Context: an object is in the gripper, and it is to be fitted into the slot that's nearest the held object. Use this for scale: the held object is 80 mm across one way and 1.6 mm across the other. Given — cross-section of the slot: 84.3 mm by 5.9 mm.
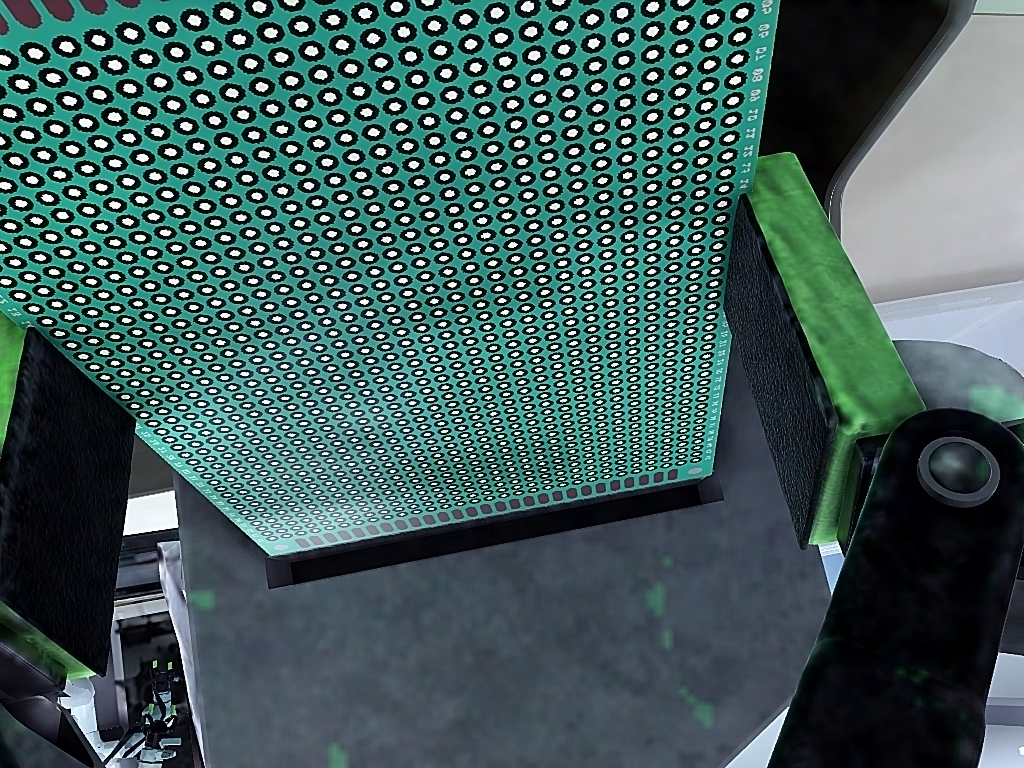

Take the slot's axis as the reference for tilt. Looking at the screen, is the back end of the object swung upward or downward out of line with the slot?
upward

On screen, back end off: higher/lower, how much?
Higher, 14.7°

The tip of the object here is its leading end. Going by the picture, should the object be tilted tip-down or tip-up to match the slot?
tip-up

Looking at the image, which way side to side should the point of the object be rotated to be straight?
Left

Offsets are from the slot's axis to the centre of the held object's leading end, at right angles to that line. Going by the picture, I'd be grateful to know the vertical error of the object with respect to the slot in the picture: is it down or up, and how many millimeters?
Up, 2.5 mm

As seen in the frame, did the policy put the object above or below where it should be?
Above

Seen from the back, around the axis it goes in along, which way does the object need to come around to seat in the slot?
Counterclockwise

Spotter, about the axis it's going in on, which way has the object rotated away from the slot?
Clockwise

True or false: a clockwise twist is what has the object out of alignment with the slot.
True

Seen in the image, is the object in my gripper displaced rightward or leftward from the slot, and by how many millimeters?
Leftward, 1.2 mm

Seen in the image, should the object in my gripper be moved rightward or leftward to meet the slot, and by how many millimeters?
Rightward, 1.2 mm
